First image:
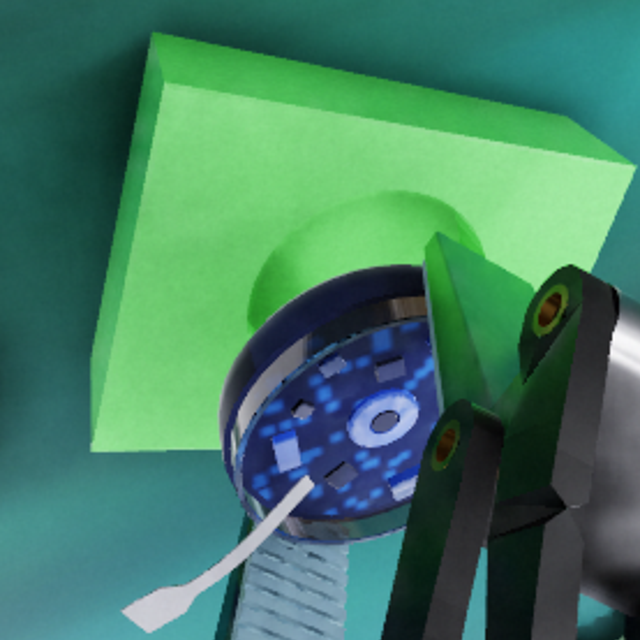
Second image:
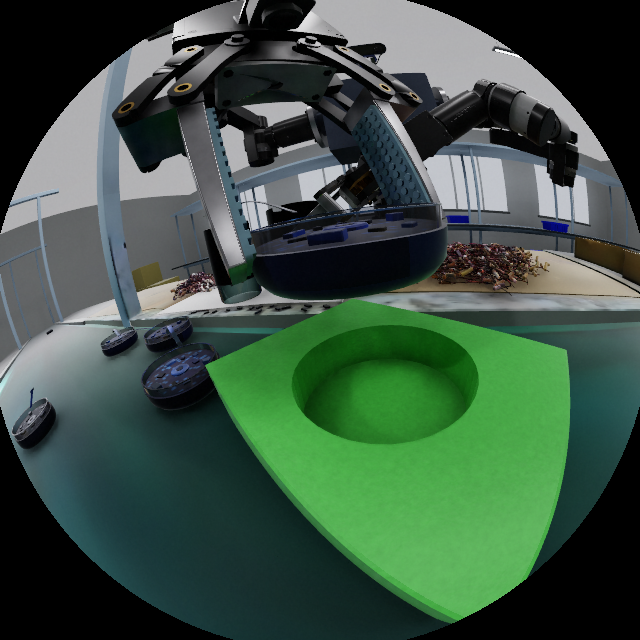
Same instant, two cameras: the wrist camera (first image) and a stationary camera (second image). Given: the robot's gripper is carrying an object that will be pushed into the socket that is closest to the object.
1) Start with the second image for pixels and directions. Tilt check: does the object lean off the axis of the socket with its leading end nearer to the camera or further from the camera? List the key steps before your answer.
Leading end at (351, 268)
30 mm back along its center line: (337, 183)
If it were straight, that would be at (339, 183)
The difference has a component of 1.4 px nearer to the camera
At about 0.57 px/mm, that's 1.4 / 0.57 = 2.5 mm
Its rear end leans asin(2.5 / 30) = 5° that way, so its leading end points further from the camera
=> further
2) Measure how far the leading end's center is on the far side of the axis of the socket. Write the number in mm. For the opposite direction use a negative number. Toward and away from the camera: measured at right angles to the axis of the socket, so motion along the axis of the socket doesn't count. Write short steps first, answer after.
The second image: leading end at (351, 268), socket at (385, 365)
The first image: leading end at (361, 369), socket at (373, 302)
Let g be the gap along the axis, d the offset away from the second image's camera, and s the offset to the right in the second image
s ≈ -9.0 mm
In the second image it looks 33.5 mm out along the axis: 0.81 g + 0.58 d + 0.04 s = 33.5
In the first image it looks 11.8 mm out along the axis: 0.64 g - 0.77 d - 0.02 s = 11.8
Solving: g = 33.0 mm, d = 12.3 mm
=> 12.3
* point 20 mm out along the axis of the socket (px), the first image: (397, 348)
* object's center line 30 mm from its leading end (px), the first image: (409, 478)
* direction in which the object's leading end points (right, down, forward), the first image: [-0.35, -0.51, 0.79]
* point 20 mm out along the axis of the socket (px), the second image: (383, 314)
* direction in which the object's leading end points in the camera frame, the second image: [0.19, 0.87, 0.45]
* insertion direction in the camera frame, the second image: [0.16, 0.91, 0.38]
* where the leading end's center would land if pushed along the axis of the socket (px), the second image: (360, 349)
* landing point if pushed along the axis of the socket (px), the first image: (324, 288)
